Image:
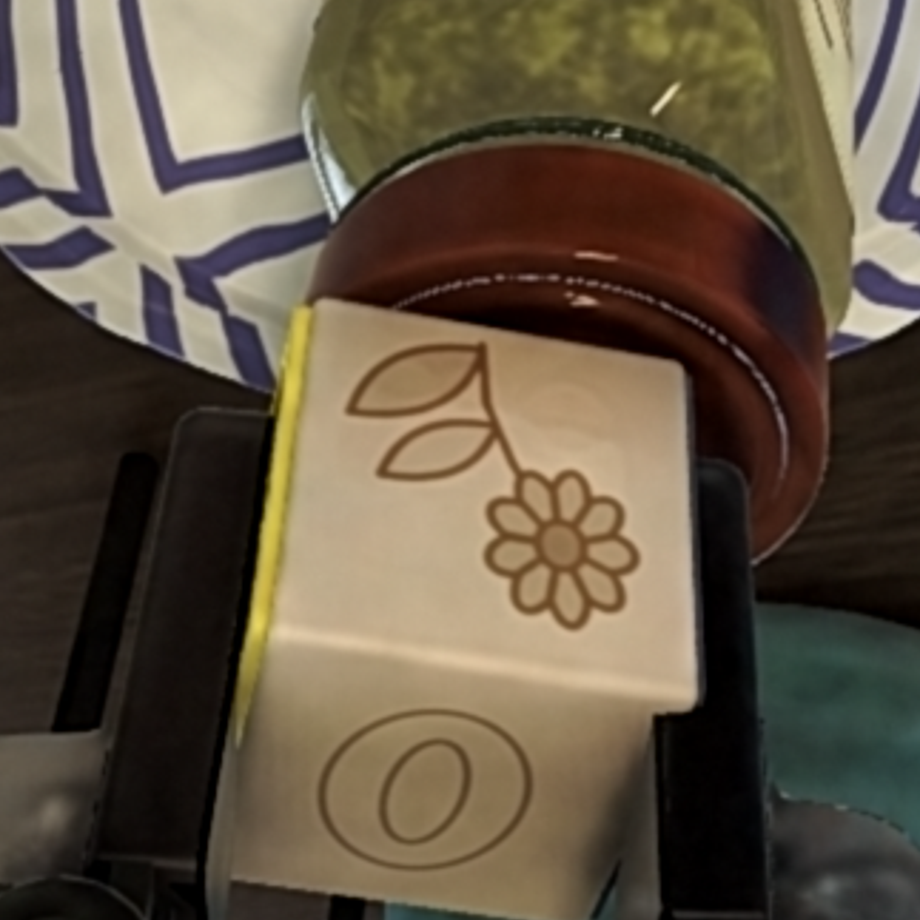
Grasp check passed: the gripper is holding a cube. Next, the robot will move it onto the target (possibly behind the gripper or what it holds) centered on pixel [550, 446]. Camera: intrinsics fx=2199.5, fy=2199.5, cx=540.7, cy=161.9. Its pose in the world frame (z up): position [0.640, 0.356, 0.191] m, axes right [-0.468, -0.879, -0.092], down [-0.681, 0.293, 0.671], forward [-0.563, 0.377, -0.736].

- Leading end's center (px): (455, 454)
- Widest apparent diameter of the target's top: 551 px
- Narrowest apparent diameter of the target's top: 356 px
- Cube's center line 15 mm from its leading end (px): (445, 612)
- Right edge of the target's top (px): (823, 484)
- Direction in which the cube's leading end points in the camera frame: [0.02, -0.66, 0.75]
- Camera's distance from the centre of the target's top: 17.7 cm
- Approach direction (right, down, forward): [0.09, -0.67, 0.74]
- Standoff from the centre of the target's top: 4.3 mm
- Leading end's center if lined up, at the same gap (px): (545, 489)
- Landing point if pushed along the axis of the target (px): (462, 411)
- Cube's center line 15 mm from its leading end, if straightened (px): (430, 613)

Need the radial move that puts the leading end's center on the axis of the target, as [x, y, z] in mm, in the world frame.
[-6.4, -4.5, 0.0]

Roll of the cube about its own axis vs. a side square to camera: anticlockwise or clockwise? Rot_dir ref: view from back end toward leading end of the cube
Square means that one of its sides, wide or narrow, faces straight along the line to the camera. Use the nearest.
Clockwise

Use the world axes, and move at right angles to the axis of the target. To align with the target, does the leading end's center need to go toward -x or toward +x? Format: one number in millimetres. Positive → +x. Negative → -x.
-6.4

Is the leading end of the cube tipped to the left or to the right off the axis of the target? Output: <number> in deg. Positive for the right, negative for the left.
-4

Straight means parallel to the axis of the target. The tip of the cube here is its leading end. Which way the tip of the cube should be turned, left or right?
It should be turned to the right.

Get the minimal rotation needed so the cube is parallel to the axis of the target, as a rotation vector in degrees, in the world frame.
[-4, 1, 0]

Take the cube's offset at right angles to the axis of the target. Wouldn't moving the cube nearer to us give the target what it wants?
No

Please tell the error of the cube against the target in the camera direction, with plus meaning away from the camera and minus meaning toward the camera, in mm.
-2.8 mm

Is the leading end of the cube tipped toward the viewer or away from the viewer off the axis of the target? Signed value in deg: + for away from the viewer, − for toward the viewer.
1

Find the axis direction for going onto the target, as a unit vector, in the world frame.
[0.00, 0.00, -1.00]

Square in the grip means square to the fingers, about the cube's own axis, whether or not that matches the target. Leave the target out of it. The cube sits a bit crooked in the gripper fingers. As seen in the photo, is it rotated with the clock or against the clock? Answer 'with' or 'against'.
with
